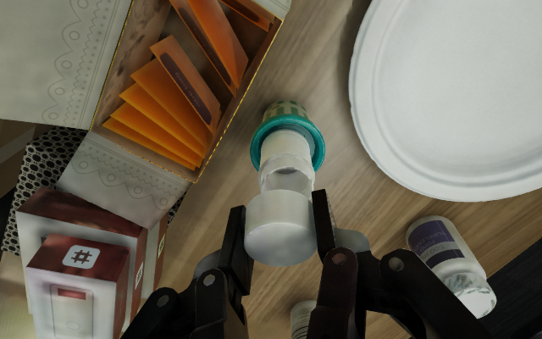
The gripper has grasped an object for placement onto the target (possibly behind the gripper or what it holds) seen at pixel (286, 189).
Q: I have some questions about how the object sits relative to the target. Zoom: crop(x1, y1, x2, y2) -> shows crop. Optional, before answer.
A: crop(200, 110, 380, 290)
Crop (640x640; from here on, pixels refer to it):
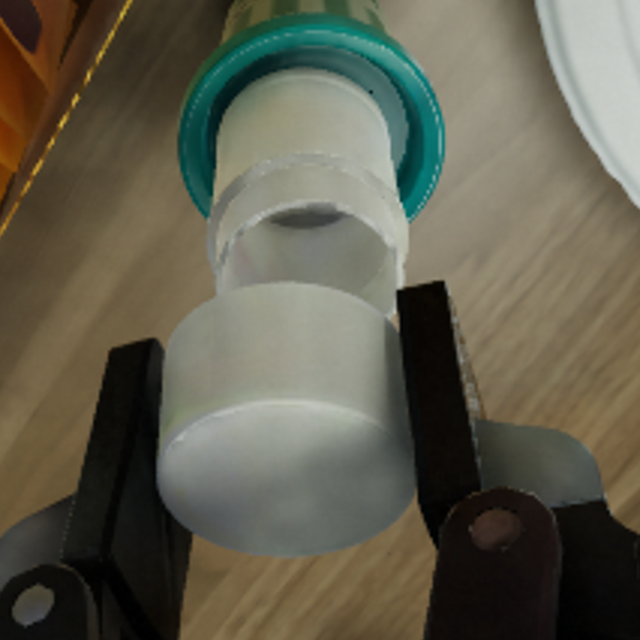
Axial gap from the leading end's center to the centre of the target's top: 2.76 cm

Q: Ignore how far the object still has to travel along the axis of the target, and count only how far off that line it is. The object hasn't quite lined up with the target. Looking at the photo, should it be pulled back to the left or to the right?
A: It should be pulled back to the right.
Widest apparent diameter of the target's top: 189 px
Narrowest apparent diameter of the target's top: 159 px
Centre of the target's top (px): [308, 284]

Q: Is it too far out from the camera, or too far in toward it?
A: Too far in toward the camera, 5.3 mm.

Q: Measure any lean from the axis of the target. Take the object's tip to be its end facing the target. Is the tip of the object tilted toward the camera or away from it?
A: toward

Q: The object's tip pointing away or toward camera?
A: toward
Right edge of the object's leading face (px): [407, 364]
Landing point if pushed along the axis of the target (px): [285, 255]
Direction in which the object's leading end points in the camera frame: [0.01, -0.67, 0.74]
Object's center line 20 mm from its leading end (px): [286, 491]
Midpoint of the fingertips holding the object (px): [295, 359]

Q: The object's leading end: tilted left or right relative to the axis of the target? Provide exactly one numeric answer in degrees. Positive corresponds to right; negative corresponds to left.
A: -0.5
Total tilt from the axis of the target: 12.0°
